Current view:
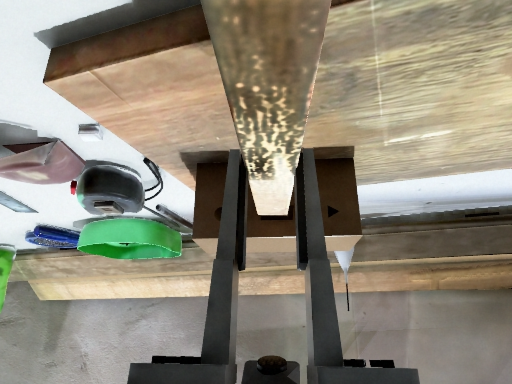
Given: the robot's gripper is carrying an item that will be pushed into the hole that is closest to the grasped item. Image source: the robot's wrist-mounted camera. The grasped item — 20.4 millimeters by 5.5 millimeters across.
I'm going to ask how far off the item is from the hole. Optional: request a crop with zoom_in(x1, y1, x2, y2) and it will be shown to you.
zoom_in(240, 140, 340, 240)
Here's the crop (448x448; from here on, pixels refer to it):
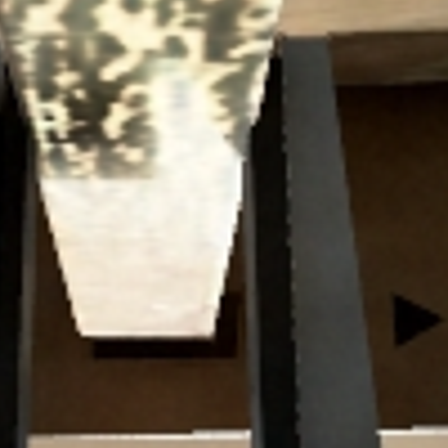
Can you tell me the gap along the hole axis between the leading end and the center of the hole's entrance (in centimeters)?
0.44
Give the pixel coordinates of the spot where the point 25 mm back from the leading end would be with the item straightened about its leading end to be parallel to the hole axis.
[140, 263]
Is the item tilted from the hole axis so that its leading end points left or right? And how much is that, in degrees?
1 degree left
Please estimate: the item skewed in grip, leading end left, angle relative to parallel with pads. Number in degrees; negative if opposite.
0
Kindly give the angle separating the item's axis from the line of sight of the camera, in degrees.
11
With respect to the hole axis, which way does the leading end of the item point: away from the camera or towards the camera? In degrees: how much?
7 degrees away
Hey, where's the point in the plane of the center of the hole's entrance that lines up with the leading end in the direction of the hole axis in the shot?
[146, 327]
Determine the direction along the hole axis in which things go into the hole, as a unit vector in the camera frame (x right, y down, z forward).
[0.08, 0.36, 0.93]
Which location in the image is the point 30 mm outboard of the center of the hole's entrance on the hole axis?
[156, 260]
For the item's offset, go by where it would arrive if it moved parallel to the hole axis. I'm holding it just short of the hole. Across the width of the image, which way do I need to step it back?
To the right.
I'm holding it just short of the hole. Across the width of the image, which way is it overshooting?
To the left.
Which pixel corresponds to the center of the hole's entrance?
[161, 326]
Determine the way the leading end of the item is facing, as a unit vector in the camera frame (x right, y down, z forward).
[0.05, 0.24, 0.97]
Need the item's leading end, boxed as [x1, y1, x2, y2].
[79, 301, 212, 336]
